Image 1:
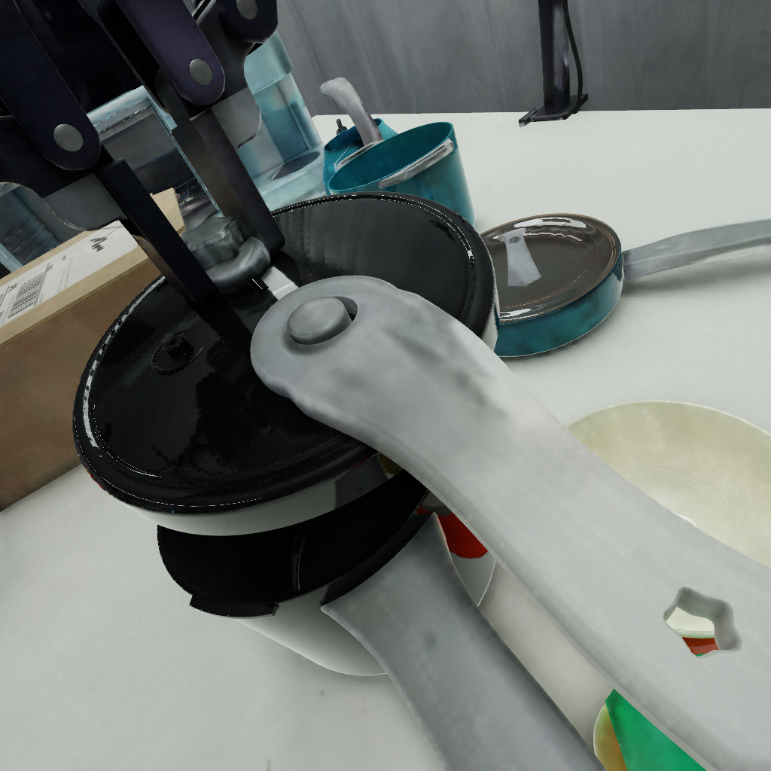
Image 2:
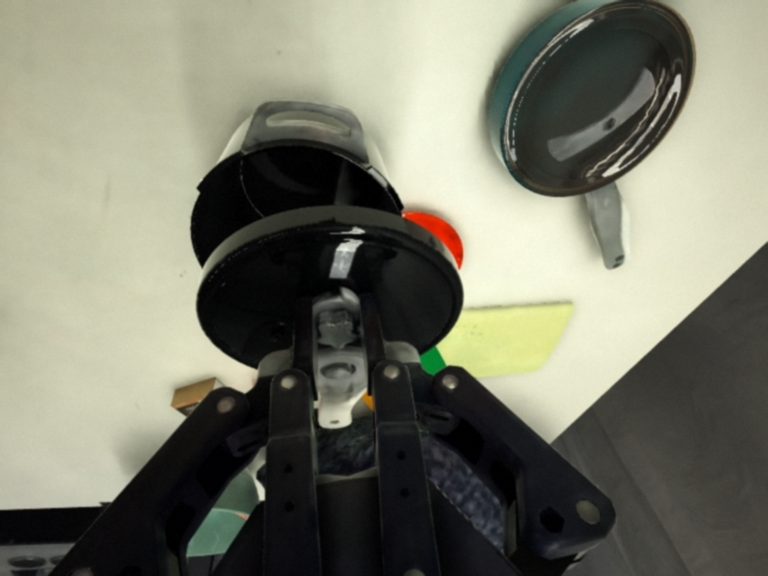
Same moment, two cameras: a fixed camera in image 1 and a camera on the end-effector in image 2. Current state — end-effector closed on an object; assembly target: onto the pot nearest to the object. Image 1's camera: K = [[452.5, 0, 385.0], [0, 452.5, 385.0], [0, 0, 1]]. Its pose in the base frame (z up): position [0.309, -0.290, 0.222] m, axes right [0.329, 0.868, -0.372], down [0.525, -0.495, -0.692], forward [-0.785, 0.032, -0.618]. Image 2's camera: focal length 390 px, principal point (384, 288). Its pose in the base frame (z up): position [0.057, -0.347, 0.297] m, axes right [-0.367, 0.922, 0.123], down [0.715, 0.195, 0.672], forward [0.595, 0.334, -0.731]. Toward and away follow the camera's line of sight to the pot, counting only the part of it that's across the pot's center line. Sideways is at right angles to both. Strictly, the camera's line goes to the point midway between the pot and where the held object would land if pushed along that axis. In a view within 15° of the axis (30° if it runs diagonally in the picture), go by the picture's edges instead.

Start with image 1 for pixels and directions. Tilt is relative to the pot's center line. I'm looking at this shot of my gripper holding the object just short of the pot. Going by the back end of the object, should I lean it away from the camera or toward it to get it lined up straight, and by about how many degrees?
Away from the camera, 9.0°
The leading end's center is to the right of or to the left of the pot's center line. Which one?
Right
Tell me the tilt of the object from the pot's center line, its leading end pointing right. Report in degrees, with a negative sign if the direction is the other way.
-1.3
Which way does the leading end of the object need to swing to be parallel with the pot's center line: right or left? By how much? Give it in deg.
Right, 1.3 degrees
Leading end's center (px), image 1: (290, 336)
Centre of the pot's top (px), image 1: (298, 439)
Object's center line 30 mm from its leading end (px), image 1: (239, 253)
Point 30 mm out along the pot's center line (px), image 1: (250, 379)
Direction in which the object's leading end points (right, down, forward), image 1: [0.27, 0.63, 0.73]
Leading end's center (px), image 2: (335, 302)
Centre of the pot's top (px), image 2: (302, 248)
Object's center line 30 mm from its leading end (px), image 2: (337, 356)
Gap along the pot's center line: 36.7 mm
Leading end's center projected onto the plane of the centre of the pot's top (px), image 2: (333, 257)
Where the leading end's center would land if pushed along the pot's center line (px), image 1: (342, 416)
